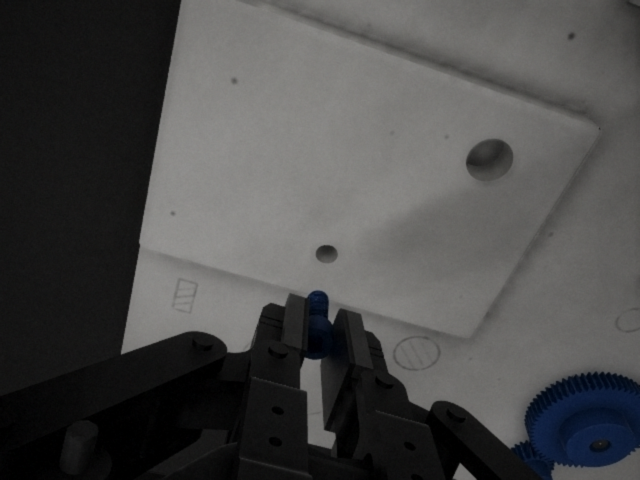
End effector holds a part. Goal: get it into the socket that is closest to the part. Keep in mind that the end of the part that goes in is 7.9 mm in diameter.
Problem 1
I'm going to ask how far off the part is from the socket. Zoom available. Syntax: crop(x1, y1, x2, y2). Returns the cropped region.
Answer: crop(240, 240, 410, 410)
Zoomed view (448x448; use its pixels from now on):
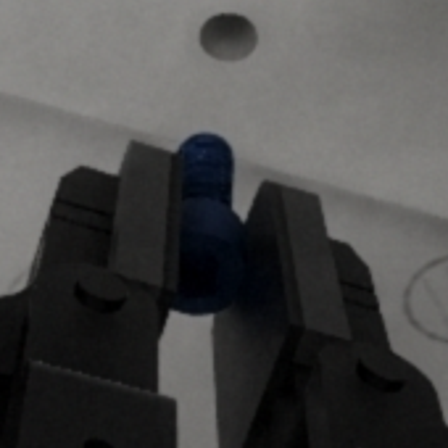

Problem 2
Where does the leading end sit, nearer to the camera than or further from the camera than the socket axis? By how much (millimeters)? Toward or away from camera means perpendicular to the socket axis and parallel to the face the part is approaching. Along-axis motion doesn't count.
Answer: Nearer, 0.6 mm

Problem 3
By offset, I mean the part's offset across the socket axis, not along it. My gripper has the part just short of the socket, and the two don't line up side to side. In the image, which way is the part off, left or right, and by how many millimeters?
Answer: Left, 2.4 mm

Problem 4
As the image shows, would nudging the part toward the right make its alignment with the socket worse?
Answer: No

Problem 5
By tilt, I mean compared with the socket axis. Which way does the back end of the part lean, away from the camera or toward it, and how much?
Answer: Toward the camera, 8 degrees.

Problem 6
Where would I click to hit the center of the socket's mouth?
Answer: (228, 38)

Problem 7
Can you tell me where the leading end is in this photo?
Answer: (205, 157)

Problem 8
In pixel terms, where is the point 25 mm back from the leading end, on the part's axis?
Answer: (197, 261)

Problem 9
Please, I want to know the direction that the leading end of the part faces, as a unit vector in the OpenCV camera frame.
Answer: [0.04, -0.41, 0.91]

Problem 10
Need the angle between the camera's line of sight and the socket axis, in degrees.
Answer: 34°

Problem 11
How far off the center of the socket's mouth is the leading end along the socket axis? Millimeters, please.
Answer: 31.0 mm

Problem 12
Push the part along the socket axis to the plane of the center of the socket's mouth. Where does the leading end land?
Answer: (213, 34)

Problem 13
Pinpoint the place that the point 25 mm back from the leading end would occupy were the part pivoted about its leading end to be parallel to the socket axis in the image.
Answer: (197, 283)
